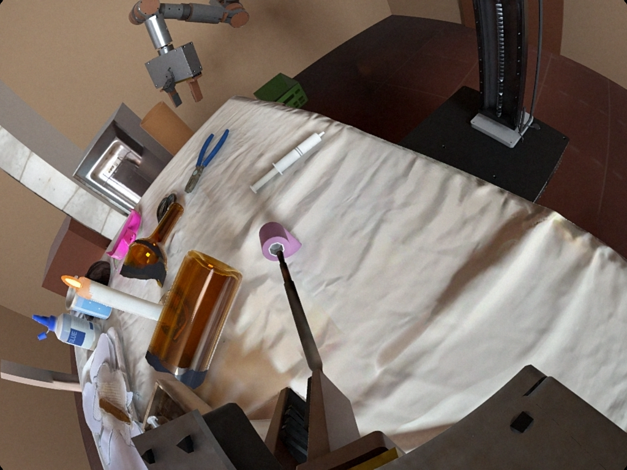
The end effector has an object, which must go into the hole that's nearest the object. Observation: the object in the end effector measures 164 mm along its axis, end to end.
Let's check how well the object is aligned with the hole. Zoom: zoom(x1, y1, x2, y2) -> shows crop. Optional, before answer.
zoom(220, 210, 320, 310)
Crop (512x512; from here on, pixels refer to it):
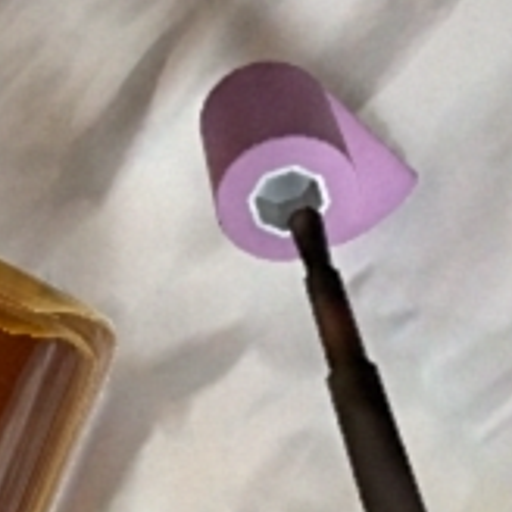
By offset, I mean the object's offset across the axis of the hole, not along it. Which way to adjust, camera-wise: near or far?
Near.
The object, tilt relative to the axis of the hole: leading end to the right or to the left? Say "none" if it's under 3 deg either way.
none
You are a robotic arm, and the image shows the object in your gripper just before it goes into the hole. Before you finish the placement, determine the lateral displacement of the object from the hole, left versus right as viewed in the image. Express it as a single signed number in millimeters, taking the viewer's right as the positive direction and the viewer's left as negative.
+1.8 mm
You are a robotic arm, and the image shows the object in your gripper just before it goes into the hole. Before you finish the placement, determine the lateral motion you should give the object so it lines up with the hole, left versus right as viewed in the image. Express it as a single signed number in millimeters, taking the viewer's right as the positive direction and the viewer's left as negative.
-1.8 mm
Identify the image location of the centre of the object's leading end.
(304, 219)
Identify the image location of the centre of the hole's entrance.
(289, 201)
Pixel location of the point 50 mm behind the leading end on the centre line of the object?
(357, 391)
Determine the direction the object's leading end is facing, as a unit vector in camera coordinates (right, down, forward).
[-0.26, -0.47, 0.84]
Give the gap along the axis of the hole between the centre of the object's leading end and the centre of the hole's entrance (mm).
3.7 mm
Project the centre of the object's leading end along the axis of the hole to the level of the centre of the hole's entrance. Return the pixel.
(301, 208)
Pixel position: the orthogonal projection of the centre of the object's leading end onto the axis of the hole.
(292, 212)
